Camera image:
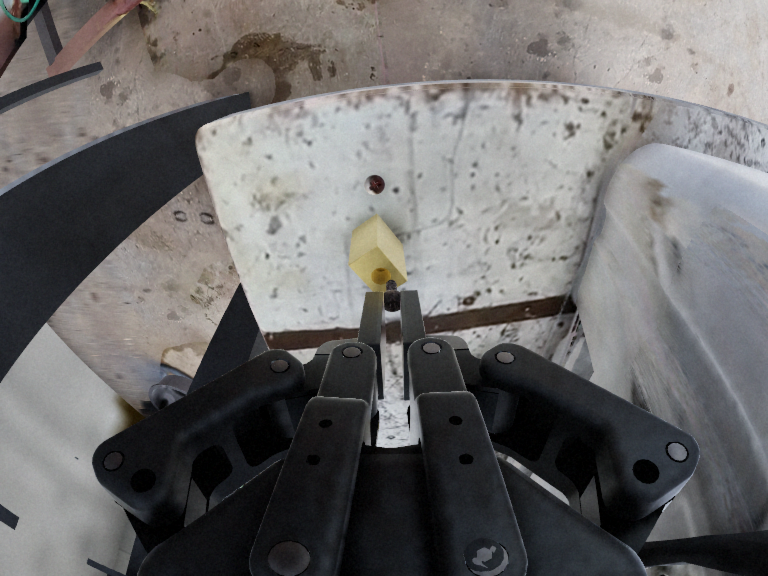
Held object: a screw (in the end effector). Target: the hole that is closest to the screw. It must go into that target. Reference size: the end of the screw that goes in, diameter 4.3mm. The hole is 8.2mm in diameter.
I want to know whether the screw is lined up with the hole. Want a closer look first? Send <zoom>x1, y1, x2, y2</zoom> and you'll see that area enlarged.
<zoom>330, 230, 430, 330</zoom>
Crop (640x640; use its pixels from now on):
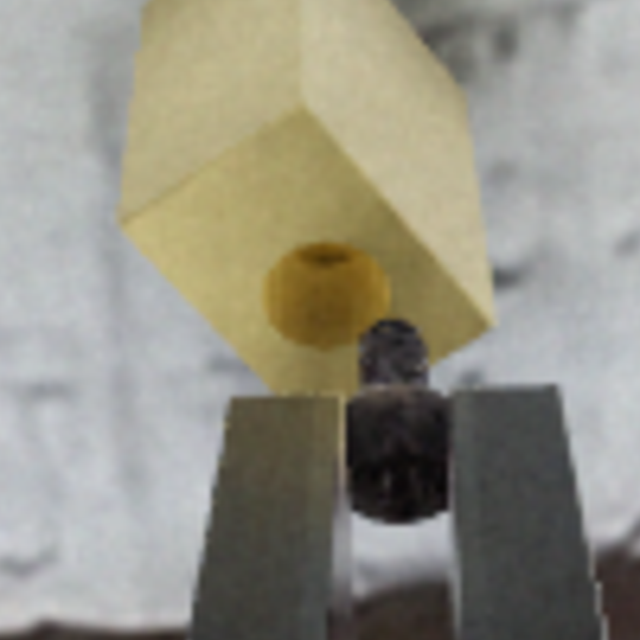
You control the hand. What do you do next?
Swing the screw's rear end 3° further from the camera, pivoting on its leading end. Shift the screw 4.0 mm to the left and 1.5 mm nearer to the camera. Then push it straight in.
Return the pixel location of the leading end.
(388, 325)
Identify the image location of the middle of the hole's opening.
(325, 296)
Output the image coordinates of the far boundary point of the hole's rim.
(328, 350)
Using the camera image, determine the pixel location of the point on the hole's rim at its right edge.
(390, 293)
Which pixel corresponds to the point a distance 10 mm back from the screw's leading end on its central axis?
(394, 410)
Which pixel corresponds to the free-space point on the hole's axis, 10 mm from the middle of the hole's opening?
(327, 387)
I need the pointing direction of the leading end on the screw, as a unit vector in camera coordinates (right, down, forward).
[-0.02, -0.53, 0.85]
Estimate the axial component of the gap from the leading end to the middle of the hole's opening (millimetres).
1.4 mm
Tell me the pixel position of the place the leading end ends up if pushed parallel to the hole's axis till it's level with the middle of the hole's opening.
(388, 313)
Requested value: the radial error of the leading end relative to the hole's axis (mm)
4.2 mm
